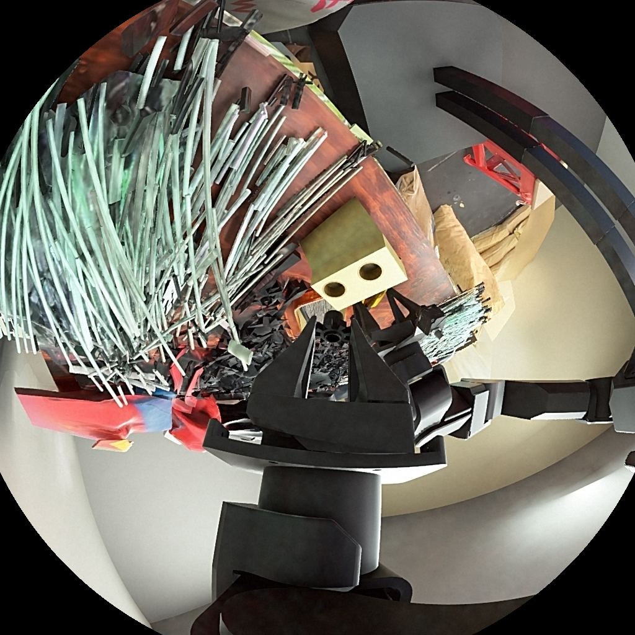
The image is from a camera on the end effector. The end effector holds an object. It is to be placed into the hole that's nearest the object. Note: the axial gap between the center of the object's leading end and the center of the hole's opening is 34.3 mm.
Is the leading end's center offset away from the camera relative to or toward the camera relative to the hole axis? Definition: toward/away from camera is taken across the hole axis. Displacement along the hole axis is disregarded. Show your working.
Leading end at (333, 315), hole at (334, 289)
Gap along the axis ≈ 34.3 mm
Pushed straight in, it lands at (334, 282)
Its miss has a component of 7.4 px toward the camera
Scale that way ≈ 0.87 px/mm
Offset = 7.4 / 0.87 = 8.5 mm
So: toward
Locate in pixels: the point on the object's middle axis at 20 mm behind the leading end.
(332, 338)
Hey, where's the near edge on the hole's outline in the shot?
(334, 281)
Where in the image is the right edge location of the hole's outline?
(345, 290)
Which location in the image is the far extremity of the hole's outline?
(334, 297)
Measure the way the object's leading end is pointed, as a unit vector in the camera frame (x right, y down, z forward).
[0.09, -0.78, 0.62]
